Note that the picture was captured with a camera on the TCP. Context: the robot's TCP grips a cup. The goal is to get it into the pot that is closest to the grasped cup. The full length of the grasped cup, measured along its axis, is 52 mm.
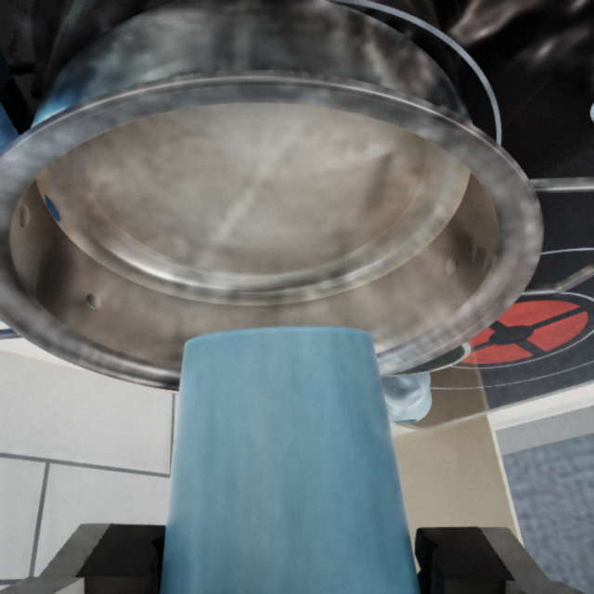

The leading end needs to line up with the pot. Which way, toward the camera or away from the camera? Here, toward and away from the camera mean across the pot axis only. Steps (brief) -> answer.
Leading end at (279, 340), pot at (255, 299)
Gap along the axis ≈ 10.8 mm
Pushed straight in, it lands at (276, 286)
Its miss has a component of 11.7 px toward the camera
Scale that way ≈ 2.78 px/mm
Offset = 11.7 / 2.78 = 4.2 mm
So: away

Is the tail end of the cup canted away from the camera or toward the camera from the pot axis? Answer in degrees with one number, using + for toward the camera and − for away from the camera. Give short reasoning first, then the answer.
If it were straight, the cup would be seen about 64° from end-on
It's seen about 82° from end-on
Its tail end leans 82 - 64 = 18° away from the camera, so its leading end points toward the camera
So: -18

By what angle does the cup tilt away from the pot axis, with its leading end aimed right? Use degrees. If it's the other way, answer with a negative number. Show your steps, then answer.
Leading end at (279, 340)
30 mm back along its center line: (287, 527)
If it were straight, that would be at (288, 529)
The difference has a component of 0.5 px right
At about 6.62 px/mm, that's 0.5 / 6.62 = 0.1 mm
Its tail end leans asin(0.1 / 30) = 0° that way
So: 0

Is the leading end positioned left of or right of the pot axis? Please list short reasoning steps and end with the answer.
Leading end at (279, 340), pot at (255, 299)
Gap along the axis ≈ 10.8 mm
Pushed straight in, it lands at (276, 286)
Its miss has a component of 21.1 px right
Scale that way ≈ 5.42 px/mm
Offset = 21.1 / 5.42 = 3.9 mm
So: right

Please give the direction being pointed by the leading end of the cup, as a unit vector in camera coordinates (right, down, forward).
[-0.05, -0.98, 0.21]

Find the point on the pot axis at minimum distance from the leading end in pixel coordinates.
(257, 351)
